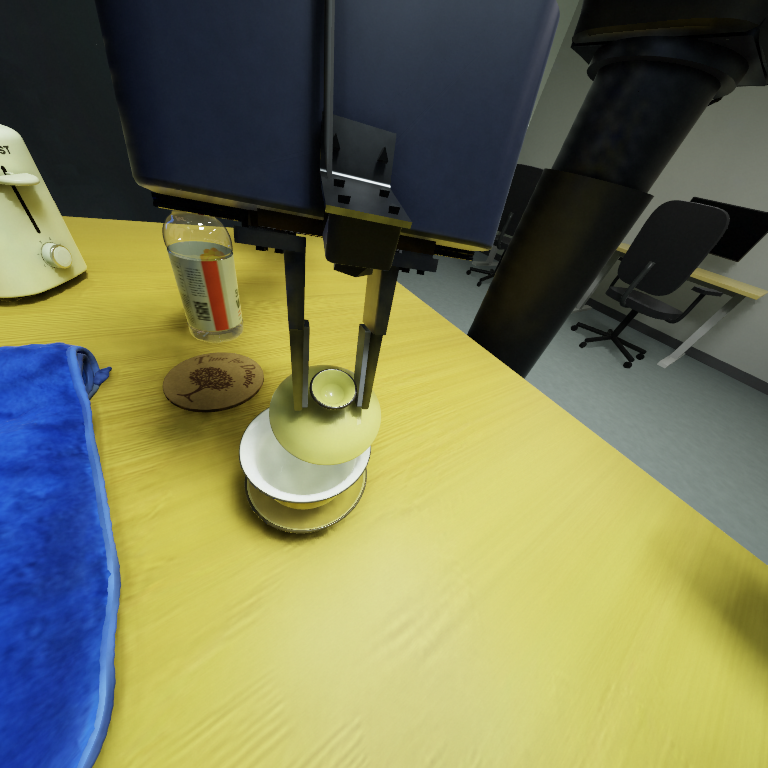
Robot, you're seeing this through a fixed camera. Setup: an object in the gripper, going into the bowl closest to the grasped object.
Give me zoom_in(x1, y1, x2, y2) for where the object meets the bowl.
zoom_in(180, 350, 430, 600)
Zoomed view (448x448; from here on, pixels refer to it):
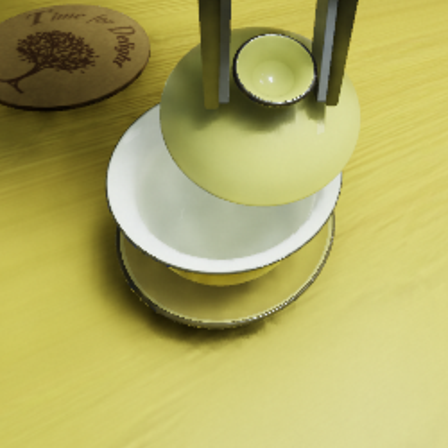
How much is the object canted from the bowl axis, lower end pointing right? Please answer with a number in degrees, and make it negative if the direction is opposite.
-3
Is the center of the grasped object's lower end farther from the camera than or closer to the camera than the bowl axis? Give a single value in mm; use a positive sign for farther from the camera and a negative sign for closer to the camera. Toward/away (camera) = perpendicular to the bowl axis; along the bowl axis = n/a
7.1
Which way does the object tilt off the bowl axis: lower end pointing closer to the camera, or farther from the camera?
farther
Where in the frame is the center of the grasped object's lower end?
(265, 108)
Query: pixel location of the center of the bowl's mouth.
(231, 163)
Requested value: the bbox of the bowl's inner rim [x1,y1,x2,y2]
[112, 87, 336, 267]
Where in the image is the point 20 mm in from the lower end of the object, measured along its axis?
(271, 84)
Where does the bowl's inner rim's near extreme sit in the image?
(220, 268)
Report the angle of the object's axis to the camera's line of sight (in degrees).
26
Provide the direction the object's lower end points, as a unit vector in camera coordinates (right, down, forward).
[-0.28, 0.52, 0.81]
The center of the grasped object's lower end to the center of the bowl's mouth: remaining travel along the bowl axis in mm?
25.4 mm
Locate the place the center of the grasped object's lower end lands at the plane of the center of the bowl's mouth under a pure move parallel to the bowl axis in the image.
(260, 150)
